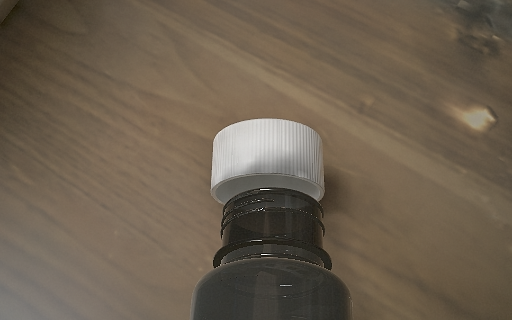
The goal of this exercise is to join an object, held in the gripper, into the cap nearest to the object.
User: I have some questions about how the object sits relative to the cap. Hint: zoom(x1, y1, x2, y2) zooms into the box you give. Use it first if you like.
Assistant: zoom(210, 90, 440, 320)
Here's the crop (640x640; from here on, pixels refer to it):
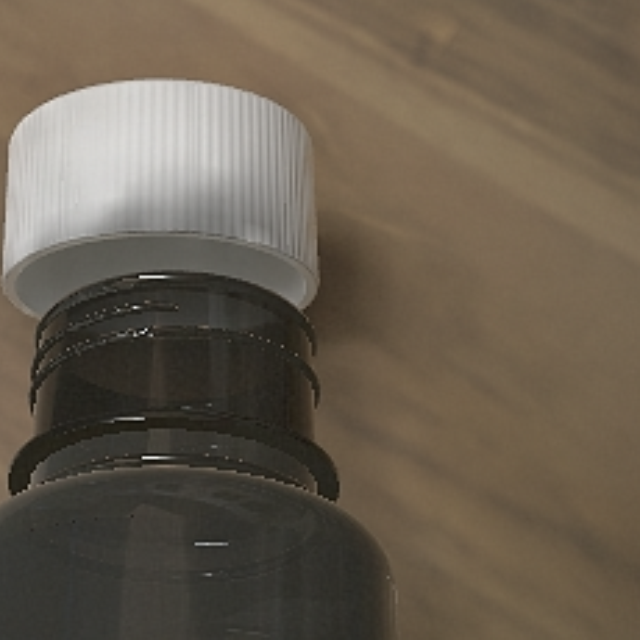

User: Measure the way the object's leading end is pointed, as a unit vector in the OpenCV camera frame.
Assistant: [0.03, -0.82, 0.57]

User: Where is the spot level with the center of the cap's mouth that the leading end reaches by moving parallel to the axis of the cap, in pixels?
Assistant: (175, 295)

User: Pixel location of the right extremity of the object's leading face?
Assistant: (316, 342)

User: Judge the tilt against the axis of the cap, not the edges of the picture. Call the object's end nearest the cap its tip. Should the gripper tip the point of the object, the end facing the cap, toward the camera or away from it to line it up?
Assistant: Toward the camera

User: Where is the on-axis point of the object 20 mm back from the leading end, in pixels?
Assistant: (173, 501)

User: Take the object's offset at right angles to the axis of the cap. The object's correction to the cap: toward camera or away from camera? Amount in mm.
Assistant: Toward camera, 1.6 mm.

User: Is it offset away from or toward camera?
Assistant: Away

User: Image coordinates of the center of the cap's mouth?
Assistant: (160, 290)

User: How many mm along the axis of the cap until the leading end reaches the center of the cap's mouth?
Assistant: 5.5 mm

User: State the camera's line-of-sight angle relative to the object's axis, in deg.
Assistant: 61

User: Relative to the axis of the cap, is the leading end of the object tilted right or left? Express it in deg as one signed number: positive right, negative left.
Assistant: 1

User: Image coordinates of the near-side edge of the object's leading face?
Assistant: (176, 265)

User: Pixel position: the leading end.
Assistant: (175, 340)

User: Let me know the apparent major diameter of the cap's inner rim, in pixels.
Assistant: 289

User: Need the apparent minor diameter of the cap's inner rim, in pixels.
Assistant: 101

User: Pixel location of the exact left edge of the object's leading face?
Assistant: (34, 337)
